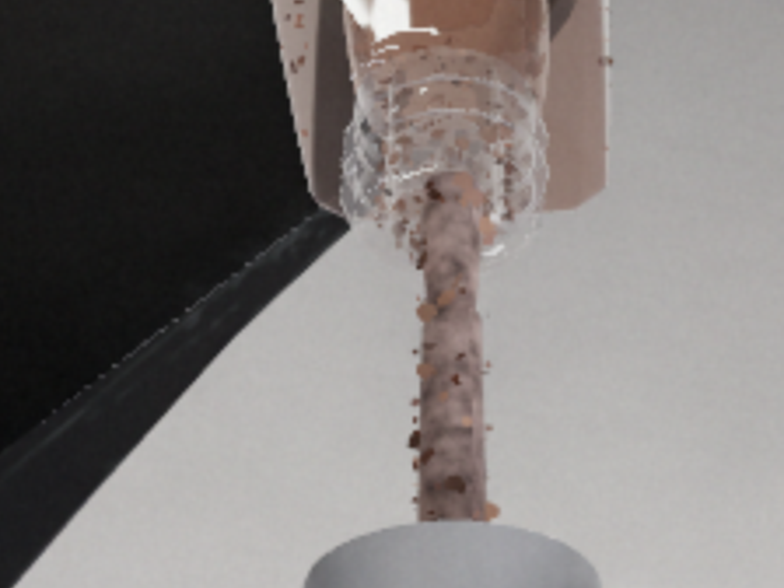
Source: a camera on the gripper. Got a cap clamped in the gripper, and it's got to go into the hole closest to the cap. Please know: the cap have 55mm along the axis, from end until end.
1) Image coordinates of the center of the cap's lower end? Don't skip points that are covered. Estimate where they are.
x=453, y=177

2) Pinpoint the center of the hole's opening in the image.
x=444, y=225

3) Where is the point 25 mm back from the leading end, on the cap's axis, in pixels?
x=454, y=585

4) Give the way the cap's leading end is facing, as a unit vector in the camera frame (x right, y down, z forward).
[-0.02, -0.84, 0.54]

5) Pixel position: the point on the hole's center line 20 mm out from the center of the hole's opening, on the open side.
x=446, y=523

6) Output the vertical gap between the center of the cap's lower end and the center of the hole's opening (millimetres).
1.0 mm

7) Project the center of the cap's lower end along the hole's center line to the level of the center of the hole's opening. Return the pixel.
x=452, y=163

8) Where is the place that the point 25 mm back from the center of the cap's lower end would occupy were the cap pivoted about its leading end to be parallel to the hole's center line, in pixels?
x=456, y=569

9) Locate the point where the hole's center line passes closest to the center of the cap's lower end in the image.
x=444, y=239

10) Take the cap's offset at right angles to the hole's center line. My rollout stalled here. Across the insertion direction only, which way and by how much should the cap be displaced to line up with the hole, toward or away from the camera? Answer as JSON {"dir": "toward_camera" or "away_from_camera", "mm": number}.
{"dir": "away_from_camera", "mm": 5.4}

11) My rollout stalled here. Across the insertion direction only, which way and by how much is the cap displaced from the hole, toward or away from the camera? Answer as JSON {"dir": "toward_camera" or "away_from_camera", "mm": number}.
{"dir": "toward_camera", "mm": 5.4}

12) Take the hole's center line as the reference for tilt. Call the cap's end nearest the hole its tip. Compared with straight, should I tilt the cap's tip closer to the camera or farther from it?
Farther from the camera.

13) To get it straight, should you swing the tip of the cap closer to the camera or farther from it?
farther
